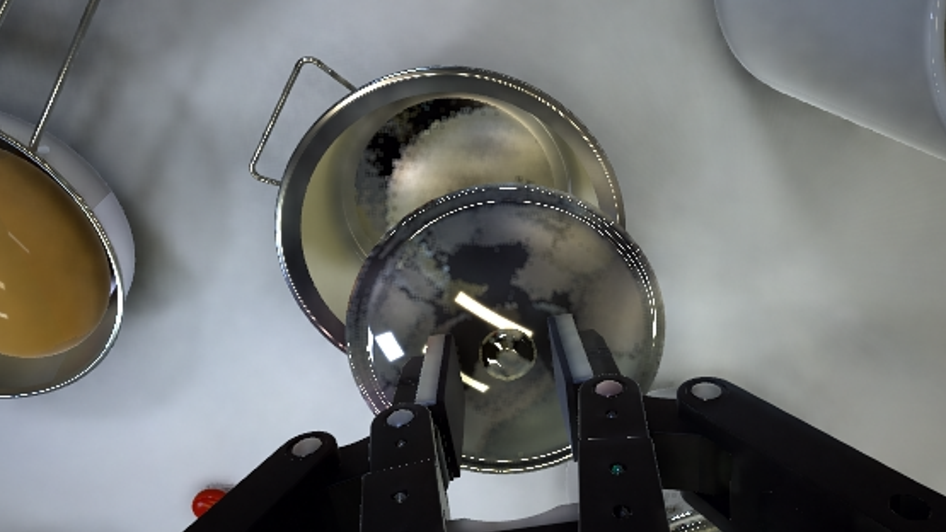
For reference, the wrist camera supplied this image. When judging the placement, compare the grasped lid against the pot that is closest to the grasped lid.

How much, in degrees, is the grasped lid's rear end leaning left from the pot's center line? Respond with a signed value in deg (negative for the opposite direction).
+1

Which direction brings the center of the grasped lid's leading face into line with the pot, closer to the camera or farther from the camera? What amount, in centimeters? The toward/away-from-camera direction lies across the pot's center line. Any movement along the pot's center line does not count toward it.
closer, 2.5 cm

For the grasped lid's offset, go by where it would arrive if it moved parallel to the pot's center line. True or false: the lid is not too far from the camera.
False

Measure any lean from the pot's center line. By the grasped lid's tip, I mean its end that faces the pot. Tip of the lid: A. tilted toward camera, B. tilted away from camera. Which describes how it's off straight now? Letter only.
B

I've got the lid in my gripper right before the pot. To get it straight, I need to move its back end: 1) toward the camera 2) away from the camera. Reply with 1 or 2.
2

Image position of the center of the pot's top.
(453, 247)

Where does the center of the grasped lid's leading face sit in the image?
(506, 339)

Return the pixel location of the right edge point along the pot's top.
(626, 240)

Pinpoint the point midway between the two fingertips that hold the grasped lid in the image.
(505, 353)

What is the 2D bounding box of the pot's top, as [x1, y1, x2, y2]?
[274, 65, 626, 386]

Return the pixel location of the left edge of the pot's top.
(277, 254)

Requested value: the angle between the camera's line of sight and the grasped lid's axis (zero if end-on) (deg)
26°

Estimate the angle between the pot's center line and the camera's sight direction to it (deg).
25°

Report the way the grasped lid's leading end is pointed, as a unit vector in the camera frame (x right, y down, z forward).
[-0.04, -0.35, 0.94]

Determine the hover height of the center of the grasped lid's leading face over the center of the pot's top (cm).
1.1 cm

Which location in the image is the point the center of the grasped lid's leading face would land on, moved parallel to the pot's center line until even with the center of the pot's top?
(504, 319)

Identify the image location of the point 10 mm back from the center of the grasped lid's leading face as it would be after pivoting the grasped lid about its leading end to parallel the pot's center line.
(508, 359)
